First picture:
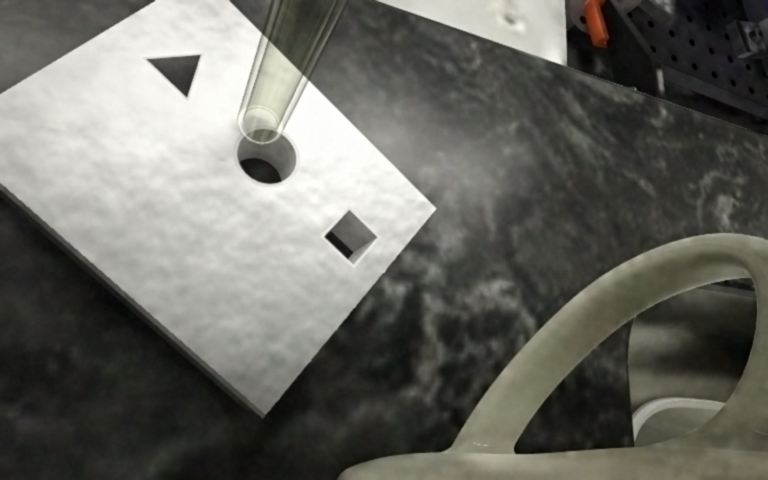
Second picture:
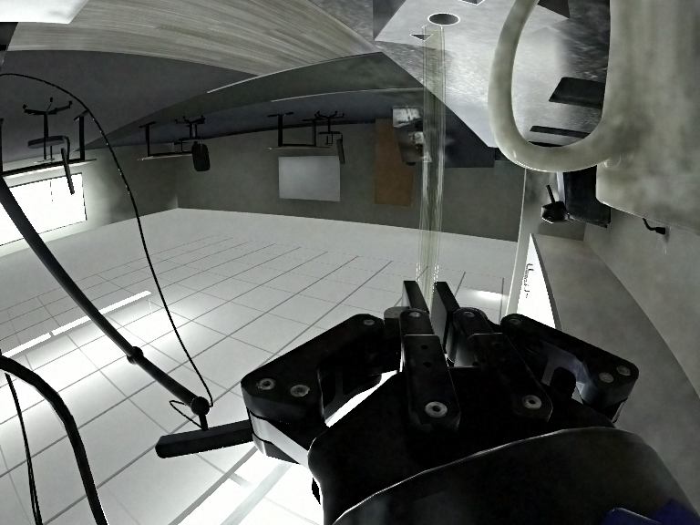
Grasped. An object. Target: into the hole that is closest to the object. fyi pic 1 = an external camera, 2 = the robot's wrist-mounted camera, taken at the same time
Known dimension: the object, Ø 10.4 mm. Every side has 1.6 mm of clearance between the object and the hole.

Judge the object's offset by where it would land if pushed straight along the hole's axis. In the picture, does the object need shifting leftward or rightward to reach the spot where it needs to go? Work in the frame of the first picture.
It needs shifting rightward.

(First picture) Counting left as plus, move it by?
-4.1 mm

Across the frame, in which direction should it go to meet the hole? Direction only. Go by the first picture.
right

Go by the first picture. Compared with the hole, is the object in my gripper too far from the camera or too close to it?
It's too far from the camera.

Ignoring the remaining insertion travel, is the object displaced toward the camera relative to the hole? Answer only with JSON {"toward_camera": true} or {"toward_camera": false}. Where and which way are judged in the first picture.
{"toward_camera": false}
